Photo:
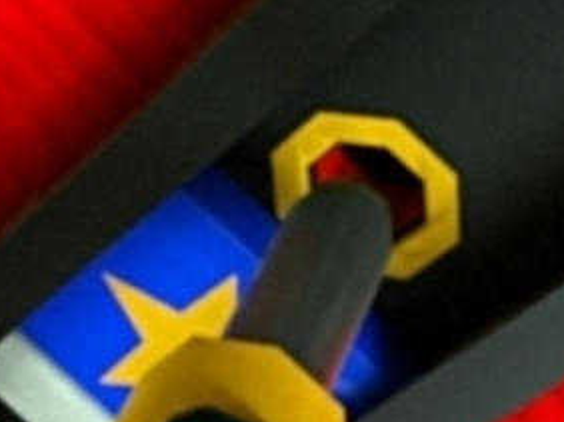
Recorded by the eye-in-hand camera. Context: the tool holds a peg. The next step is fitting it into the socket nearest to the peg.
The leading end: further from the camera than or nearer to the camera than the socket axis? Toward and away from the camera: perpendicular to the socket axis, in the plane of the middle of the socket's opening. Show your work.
Leading end at (350, 210), socket at (364, 196)
Gap along the axis ≈ 11.0 mm
Pushed straight in, it lands at (383, 145)
Its miss has a component of 54.6 px nearer to the camera
Scale that way ≈ 8.38 px/mm
Offset = 54.6 / 8.38 = 6.5 mm
So: nearer

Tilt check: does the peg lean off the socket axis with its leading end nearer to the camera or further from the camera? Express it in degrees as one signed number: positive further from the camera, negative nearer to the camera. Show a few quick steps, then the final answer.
Leading end at (350, 210)
20 mm back along its center line: (284, 345)
If it were straight, that would be at (281, 349)
The difference has a component of 4.8 px nearer to the camera
At about 9.08 px/mm, that's 4.8 / 9.08 = 0.5 mm
Its tail end leans asin(0.5 / 20) = 1° that way, so its leading end points further from the camera
So: 1
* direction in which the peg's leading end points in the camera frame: [0.39, -0.44, 0.81]
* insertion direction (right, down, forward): [0.40, -0.46, 0.79]
